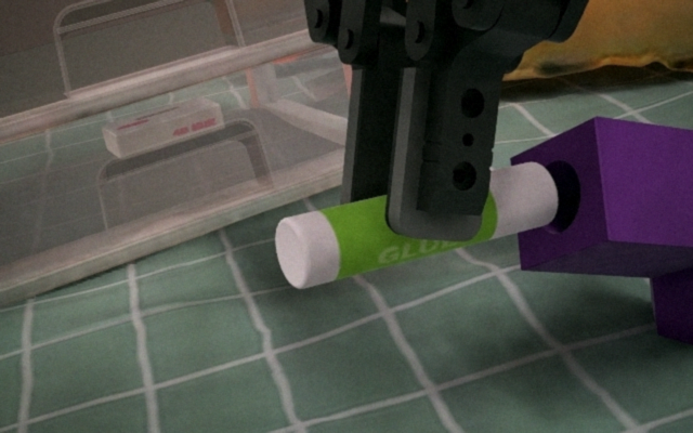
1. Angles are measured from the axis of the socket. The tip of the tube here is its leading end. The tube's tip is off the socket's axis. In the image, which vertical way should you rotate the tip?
Down
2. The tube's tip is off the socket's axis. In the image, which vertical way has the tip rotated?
Up
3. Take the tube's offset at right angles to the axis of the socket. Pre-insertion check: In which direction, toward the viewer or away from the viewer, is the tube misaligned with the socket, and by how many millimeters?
Away from the viewer, 3 mm
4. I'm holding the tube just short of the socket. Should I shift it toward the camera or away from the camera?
I should shift it toward the camera.
